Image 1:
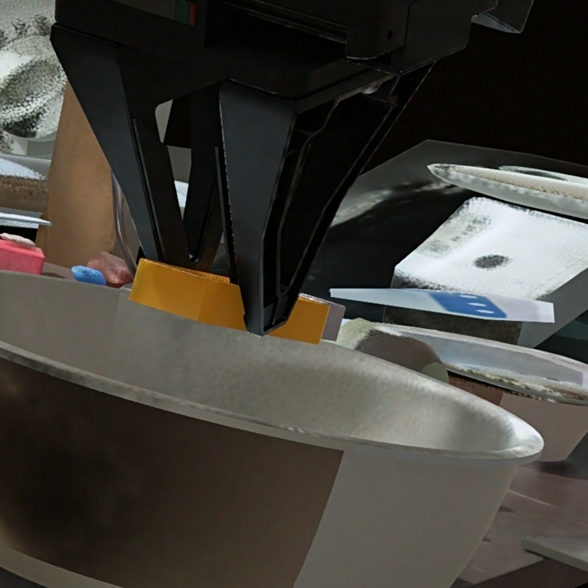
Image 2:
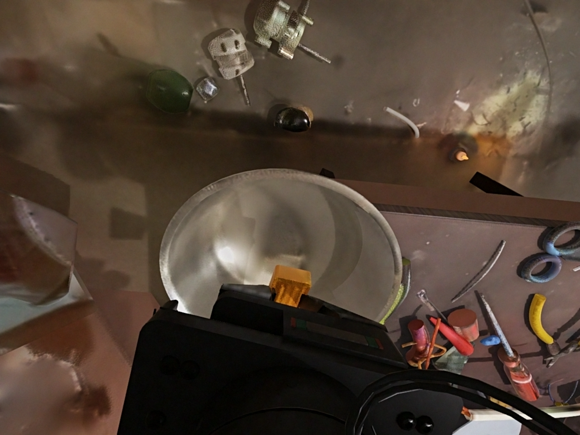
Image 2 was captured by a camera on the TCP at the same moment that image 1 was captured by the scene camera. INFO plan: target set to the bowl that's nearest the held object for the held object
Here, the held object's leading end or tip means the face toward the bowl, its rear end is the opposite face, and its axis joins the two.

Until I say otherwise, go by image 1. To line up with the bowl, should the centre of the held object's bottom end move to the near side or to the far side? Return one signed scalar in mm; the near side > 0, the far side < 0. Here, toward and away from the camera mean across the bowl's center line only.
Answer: +15.4
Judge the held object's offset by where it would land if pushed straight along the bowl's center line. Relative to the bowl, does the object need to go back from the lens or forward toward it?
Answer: Forward toward the lens, 15.4 mm.
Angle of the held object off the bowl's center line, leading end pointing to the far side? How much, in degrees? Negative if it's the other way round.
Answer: -5
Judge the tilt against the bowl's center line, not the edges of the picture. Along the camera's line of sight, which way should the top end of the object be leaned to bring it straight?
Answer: Toward the camera
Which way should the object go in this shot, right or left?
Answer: It should go left.
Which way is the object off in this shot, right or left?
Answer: It's off to the right.
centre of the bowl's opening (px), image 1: (218, 357)
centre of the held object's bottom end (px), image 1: (246, 326)
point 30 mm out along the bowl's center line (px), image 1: (246, 243)
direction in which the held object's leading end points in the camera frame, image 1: [-0.27, 0.96, 0.03]
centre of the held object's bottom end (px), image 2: (278, 307)
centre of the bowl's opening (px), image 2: (279, 283)
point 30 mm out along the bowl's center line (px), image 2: (277, 316)
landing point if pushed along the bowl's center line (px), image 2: (278, 299)
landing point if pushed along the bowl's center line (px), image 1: (239, 353)
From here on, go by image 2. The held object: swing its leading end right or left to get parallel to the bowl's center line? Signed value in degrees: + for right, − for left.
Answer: 0
